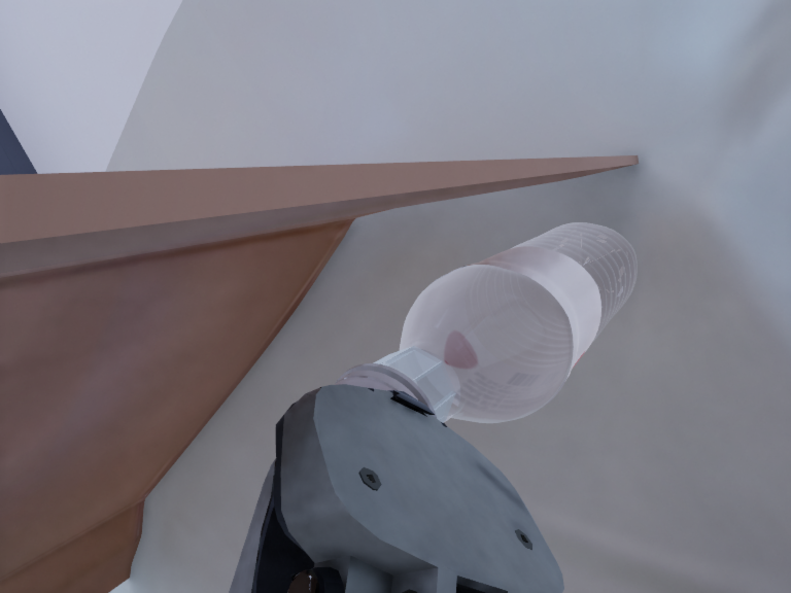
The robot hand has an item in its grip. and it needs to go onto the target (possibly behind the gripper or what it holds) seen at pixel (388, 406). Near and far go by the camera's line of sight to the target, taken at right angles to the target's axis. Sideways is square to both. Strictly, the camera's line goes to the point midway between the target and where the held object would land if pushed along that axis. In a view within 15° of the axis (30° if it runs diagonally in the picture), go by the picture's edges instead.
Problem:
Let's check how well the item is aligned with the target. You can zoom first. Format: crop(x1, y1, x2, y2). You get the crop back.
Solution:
crop(270, 320, 460, 510)
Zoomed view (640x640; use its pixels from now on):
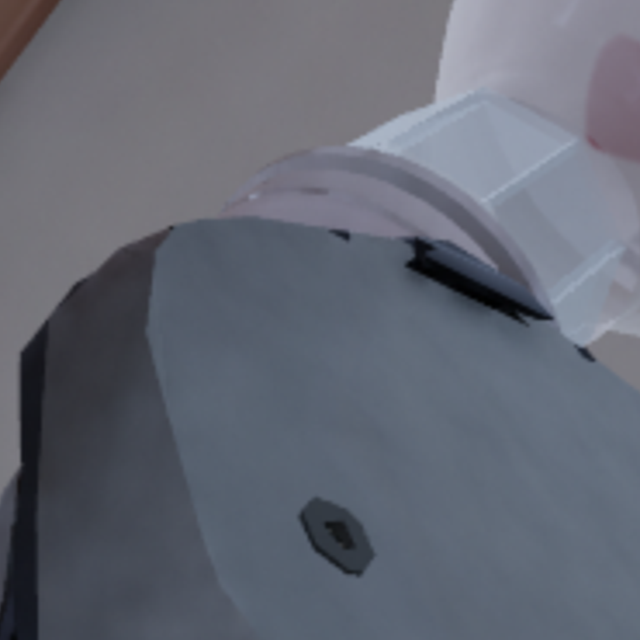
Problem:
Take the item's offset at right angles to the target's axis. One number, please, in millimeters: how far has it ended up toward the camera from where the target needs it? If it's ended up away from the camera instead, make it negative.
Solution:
+2.1 mm
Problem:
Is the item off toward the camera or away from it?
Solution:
toward
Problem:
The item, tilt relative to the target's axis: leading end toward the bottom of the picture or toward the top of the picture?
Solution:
up
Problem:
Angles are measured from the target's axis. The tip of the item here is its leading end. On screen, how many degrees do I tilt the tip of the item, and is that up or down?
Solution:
7.6°, down
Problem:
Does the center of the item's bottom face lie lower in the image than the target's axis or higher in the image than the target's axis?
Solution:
lower
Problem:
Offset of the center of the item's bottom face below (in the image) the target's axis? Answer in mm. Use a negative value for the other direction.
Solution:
+1.9
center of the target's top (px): (400,289)
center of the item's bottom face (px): (380,331)
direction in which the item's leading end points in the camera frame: [0.45, -0.30, 0.84]
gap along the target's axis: 7.2 mm
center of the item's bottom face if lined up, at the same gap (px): (352,322)
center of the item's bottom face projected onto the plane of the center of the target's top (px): (427,297)
